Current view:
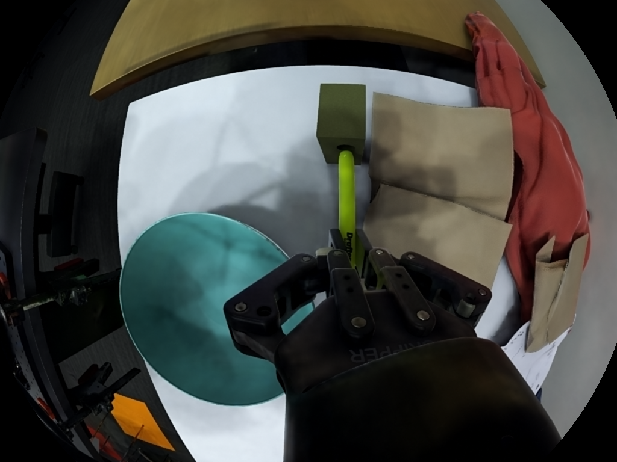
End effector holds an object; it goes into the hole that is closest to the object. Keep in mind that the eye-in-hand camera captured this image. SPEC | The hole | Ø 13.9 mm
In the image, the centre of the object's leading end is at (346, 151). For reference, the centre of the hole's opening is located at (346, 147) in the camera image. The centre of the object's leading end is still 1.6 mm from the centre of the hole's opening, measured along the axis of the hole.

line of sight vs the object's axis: 70 deg
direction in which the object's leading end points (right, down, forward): [0.00, -1.00, 0.00]
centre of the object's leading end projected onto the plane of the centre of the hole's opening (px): (346, 150)
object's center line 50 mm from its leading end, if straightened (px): (341, 216)

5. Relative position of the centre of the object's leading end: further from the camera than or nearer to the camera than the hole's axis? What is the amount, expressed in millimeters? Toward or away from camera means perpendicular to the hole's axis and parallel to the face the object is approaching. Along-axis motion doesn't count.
Can't tell exactly from this view: probably between 3 mm nearer and 6 mm further. A closer look or another angle would help.

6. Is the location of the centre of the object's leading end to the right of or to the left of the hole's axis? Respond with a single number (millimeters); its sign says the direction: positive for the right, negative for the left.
0

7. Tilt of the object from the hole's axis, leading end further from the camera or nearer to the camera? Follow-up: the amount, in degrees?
further, 1 deg

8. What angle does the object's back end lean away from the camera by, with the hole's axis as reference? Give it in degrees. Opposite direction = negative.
-1
